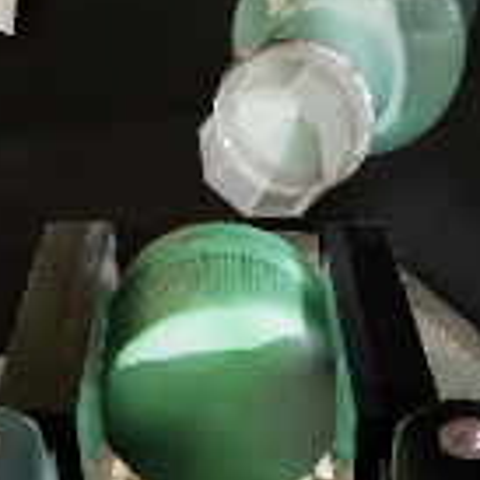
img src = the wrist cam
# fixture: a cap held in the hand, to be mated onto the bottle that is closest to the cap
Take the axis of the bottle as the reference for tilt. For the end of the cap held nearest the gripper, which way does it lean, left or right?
right
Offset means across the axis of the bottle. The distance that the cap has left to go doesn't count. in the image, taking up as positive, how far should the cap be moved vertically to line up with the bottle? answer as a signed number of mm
+6.7 mm
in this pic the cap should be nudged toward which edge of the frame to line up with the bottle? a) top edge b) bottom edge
a
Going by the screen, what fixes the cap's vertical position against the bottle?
Bring it higher
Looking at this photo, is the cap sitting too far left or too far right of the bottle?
It's sitting too far right.
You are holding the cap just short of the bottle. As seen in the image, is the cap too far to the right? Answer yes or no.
Yes
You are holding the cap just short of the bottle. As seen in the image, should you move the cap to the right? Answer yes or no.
No
